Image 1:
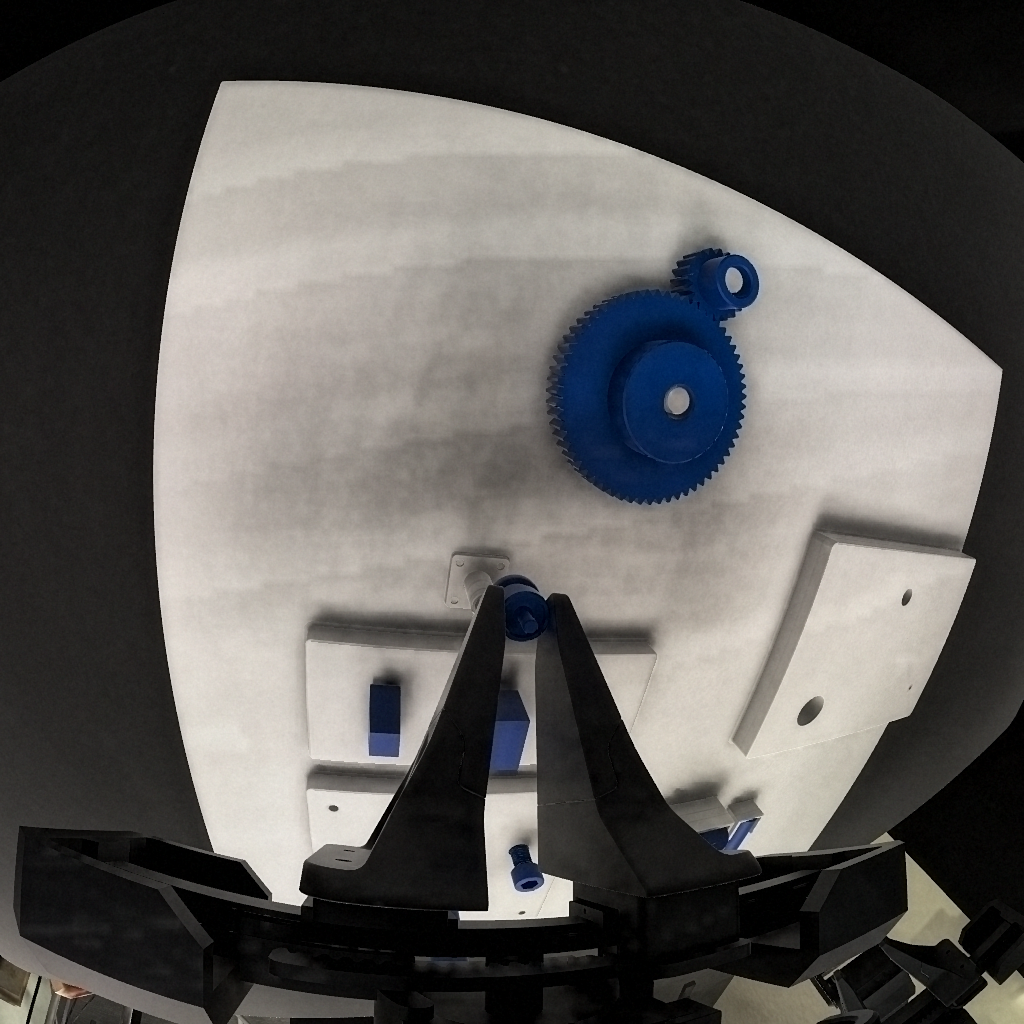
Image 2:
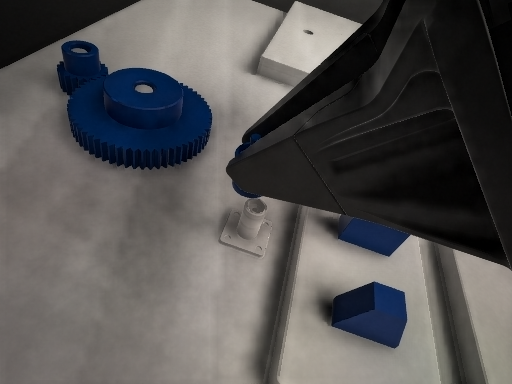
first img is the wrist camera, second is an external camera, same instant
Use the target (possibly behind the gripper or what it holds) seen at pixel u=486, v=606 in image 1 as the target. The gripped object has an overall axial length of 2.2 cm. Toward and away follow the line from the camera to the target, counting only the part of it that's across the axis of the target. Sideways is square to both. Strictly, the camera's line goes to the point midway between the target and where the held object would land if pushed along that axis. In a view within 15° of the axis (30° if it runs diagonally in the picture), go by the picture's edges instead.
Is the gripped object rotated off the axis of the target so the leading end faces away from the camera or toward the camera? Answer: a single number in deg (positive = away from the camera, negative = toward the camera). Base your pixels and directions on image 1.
9
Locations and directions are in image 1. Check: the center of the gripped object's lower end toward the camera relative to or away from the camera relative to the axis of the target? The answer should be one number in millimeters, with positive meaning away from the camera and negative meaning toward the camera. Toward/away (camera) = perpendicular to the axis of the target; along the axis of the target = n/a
-0.5
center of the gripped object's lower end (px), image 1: [512, 599]
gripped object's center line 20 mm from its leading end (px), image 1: [529, 624]
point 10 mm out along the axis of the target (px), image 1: [493, 623]
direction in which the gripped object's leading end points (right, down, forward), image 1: [-0.19, -0.13, 0.97]
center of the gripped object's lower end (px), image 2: [251, 184]
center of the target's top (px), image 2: [256, 205]
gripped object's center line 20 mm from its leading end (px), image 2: [255, 140]
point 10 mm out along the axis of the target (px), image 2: [263, 186]
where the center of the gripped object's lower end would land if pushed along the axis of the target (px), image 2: [249, 190]
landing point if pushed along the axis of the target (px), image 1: [510, 594]
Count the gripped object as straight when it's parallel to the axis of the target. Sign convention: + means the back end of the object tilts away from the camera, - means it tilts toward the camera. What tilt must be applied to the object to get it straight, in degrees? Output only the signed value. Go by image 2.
+3
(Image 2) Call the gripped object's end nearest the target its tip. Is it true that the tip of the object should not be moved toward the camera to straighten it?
No
